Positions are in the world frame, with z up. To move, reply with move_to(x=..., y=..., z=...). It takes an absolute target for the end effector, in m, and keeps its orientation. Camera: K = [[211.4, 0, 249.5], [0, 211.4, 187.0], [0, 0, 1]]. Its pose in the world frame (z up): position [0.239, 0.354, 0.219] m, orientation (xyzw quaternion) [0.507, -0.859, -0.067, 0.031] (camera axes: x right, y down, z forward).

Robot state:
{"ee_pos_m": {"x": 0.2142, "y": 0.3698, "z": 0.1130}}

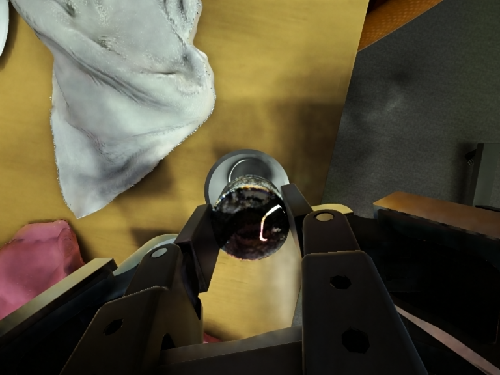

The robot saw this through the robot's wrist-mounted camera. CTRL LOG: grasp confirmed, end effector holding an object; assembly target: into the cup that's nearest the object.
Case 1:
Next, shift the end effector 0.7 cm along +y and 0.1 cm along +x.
move_to(x=0.2152, y=0.3768, z=0.1130)
